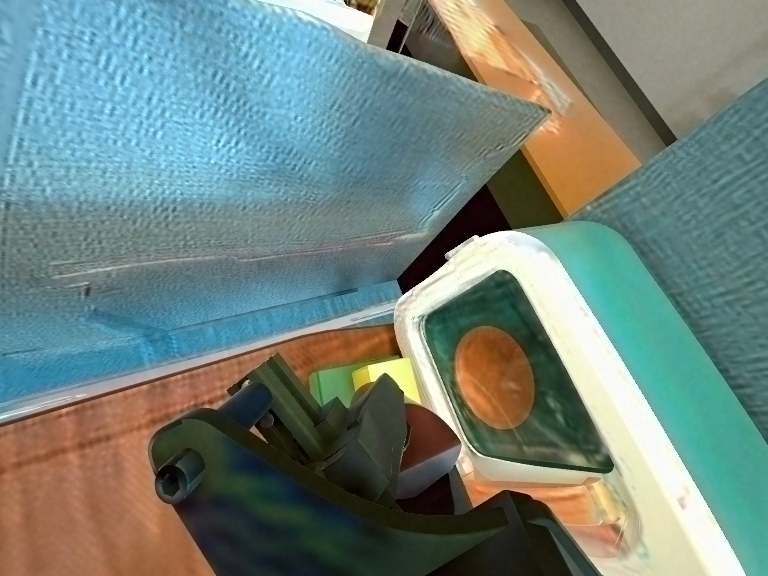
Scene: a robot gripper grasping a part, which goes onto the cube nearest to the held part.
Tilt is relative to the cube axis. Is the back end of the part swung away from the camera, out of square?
No
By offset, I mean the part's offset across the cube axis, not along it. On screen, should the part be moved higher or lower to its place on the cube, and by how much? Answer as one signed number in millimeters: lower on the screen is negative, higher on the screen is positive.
+9.6 mm
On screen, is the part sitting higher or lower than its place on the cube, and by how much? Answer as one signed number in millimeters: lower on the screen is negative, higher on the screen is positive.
-9.6 mm
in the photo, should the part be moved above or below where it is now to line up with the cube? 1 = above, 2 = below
1
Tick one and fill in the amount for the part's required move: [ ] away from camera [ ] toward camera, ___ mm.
Away from camera, 16.2 mm
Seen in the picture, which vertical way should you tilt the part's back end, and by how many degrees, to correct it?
Up, 10°
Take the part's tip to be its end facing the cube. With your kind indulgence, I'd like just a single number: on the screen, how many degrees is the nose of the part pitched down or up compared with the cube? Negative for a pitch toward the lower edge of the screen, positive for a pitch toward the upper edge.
+10°
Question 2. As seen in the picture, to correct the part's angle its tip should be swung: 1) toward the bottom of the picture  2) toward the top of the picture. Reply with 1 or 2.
1
